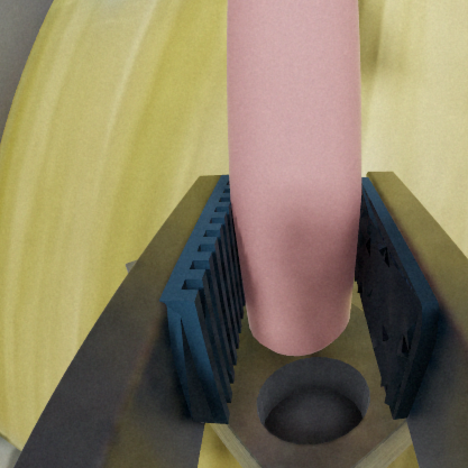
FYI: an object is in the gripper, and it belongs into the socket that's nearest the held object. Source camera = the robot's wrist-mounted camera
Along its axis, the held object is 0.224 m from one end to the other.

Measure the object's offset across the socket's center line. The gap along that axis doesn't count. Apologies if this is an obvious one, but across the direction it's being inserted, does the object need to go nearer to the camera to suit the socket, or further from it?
nearer

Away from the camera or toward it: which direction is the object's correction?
Toward the camera.

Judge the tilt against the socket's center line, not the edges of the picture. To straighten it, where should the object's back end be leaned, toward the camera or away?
It should be leaned away from the camera.

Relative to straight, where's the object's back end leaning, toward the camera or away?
It's leaning toward the camera.
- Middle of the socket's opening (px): [313, 397]
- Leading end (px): [300, 325]
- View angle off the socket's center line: 34 degrees
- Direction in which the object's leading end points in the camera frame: [0.02, 0.88, 0.47]
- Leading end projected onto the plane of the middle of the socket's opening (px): [300, 349]
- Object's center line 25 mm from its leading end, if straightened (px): [297, 234]
